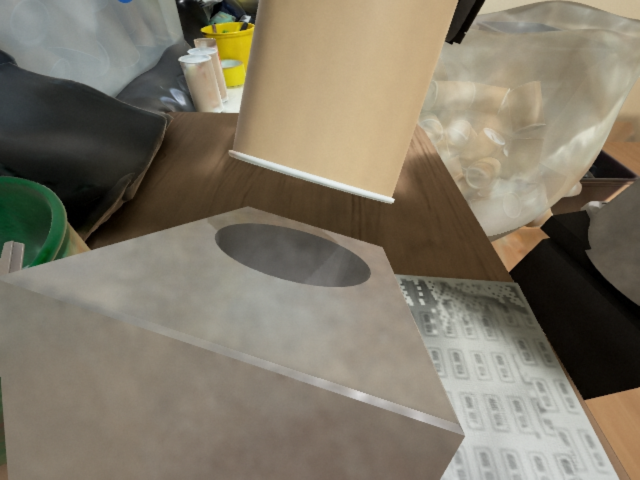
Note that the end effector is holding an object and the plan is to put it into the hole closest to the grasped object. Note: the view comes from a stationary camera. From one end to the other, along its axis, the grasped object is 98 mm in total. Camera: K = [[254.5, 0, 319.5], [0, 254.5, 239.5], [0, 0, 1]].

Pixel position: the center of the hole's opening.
(296,248)
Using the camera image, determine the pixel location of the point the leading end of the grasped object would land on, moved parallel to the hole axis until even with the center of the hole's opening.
(294,248)
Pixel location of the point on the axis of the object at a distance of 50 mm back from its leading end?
(351,43)
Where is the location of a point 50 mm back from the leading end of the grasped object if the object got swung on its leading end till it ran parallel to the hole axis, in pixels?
(350,41)
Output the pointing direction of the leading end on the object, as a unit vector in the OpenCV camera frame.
[-0.28, 0.93, 0.24]
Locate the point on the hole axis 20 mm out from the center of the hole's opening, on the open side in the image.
(308,205)
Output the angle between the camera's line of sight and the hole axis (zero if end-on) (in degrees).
71°
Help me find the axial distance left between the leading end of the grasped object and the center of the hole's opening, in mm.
30.3 mm
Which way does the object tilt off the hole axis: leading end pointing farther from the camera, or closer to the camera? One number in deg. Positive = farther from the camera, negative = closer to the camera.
-1
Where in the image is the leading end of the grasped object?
(313,180)
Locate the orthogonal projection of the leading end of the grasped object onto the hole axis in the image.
(315,180)
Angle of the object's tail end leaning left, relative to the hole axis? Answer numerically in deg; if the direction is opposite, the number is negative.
-1
